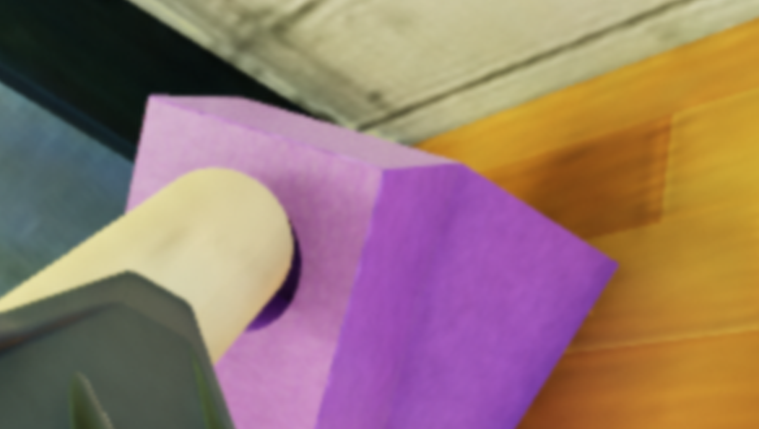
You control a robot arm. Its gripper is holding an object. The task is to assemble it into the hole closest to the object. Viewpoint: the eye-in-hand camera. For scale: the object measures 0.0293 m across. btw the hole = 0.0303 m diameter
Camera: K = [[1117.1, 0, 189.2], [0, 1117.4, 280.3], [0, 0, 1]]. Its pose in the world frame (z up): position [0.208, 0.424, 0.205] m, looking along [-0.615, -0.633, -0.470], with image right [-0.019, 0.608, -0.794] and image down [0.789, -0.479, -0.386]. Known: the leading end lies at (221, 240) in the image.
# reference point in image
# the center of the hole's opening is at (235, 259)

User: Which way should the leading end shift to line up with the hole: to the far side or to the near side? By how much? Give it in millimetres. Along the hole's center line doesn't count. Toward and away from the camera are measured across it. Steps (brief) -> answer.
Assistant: Leading end at (221, 240), hole at (235, 259)
Gap along the axis ≈ 9.7 mm
Pushed straight in, it lands at (246, 235)
Its miss has a component of 15.1 px to the near side
Scale that way ≈ 4.18 px/mm
Offset = 15.1 / 4.18 = 3.6 mm
=> Far side, 3.6 mm
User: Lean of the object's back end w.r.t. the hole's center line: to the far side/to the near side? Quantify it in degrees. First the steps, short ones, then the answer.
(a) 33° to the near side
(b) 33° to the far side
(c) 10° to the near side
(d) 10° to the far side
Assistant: Leading end at (221, 240)
20 mm back along its center line: (185, 272)
If it were straight, that would be at (162, 250)
The difference has a component of 16.0 px to the near side
At about 4.53 px/mm, that's 16.0 / 4.53 = 3.5 mm
Its back end leans asin(3.5 / 20) = 10° that way, so its leading end points to the far side
=> c
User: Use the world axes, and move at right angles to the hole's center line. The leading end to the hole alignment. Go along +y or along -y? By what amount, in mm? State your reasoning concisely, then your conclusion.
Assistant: Move toward the bottom of the picture ≈ 4.3 mm, along [0.76, -0.37, -0.53]
Move to the far side ≈ 3.6 mm, along [-0.23, -0.92, 0.32]
y: 4.3 × -0.37 + 3.6 × -0.92 = -4.9 mm
=> -y, 4.9 mm
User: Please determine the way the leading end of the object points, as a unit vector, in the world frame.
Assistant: [-0.80, -0.19, -0.56]
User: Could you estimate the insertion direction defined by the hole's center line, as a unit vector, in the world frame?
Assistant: [-0.61, -0.12, -0.78]
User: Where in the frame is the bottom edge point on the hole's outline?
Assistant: (249, 331)
